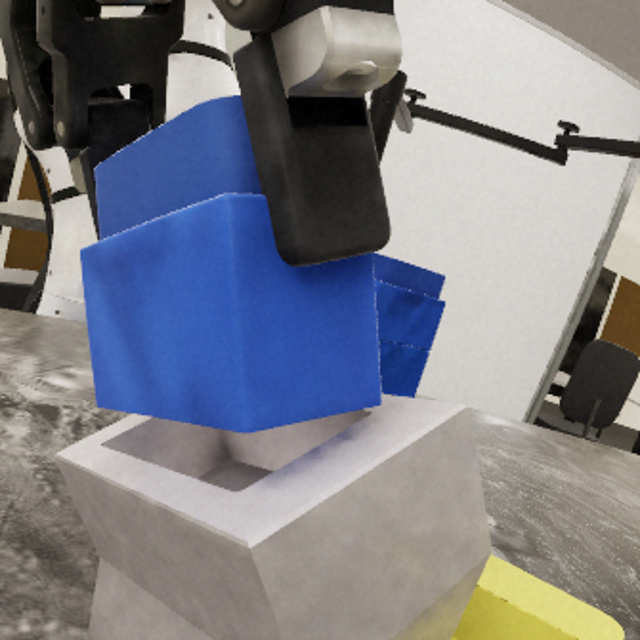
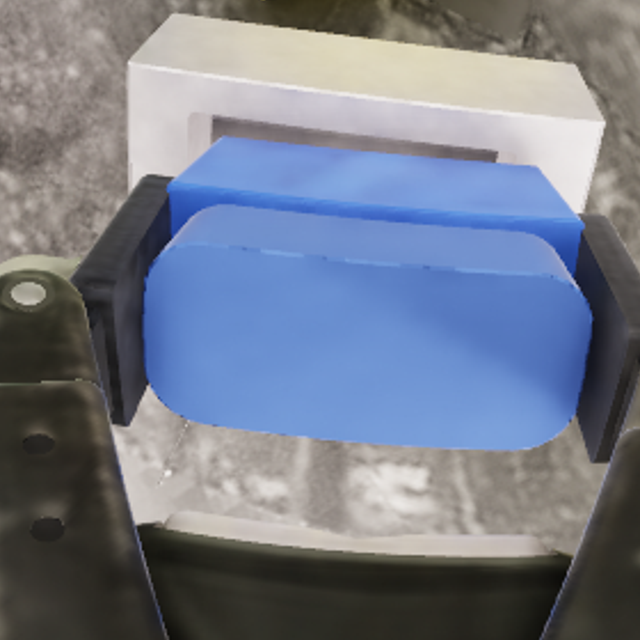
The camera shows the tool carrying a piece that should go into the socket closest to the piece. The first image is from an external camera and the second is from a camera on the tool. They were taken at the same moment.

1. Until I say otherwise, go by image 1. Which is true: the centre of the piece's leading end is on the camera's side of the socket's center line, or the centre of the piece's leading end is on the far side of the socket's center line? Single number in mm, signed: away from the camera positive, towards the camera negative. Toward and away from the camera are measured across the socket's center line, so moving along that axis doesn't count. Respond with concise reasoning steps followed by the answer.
Image 1: leading end at (221, 404), socket at (217, 429)
Image 2: leading end at (373, 230), socket at (344, 207)
Let g be the gap along the axis, d the offset away from image 1's camera, and s the offset to the right in image 1
s ≈ 2.5 mm
In image 1 it looks 4.6 mm out along the axis: 0.95 g + 0.31 d = 4.6
In image 2 it looks 6.2 mm across the axis (right is positive): -0.91 d + 0.42 s = 6.2
Solving: g = 6.7 mm, d = -5.7 mm
=> -5.7
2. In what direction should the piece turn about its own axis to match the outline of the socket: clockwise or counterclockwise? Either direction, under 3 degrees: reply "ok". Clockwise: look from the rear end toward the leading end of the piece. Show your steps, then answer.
Across its leading end, its midline runs from (154, 417) to (281, 393)
Matched to the socket, that would run from (153, 417) to (282, 393)
So it's rolled about 2° counterclockwise
=> ok
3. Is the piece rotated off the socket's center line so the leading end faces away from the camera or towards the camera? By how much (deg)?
7 degrees towards
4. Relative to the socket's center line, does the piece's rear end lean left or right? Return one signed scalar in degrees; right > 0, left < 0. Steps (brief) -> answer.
Leading end at (221, 404)
50 mm back along its center line: (200, 166)
If it were straight, that would be at (142, 173)
The difference has a component of 59.3 px right
At about 5.08 px/mm, that's 59.3 / 5.08 = 11.7 mm
Its rear end leans asin(11.7 / 50) = 14° that way, so its leading end points left
=> +14
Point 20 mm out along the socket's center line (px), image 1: (187, 344)
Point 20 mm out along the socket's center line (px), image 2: (335, 264)
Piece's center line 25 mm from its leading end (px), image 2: (370, 275)
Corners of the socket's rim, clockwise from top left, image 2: (188, 110), (518, 152), (489, 289), (187, 251)
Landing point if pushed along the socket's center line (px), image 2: (374, 212)
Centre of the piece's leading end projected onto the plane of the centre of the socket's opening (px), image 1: (231, 433)
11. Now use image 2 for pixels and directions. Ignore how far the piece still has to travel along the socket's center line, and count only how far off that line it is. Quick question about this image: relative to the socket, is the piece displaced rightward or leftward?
It's displaced rightward.
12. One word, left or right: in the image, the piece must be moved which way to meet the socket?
left
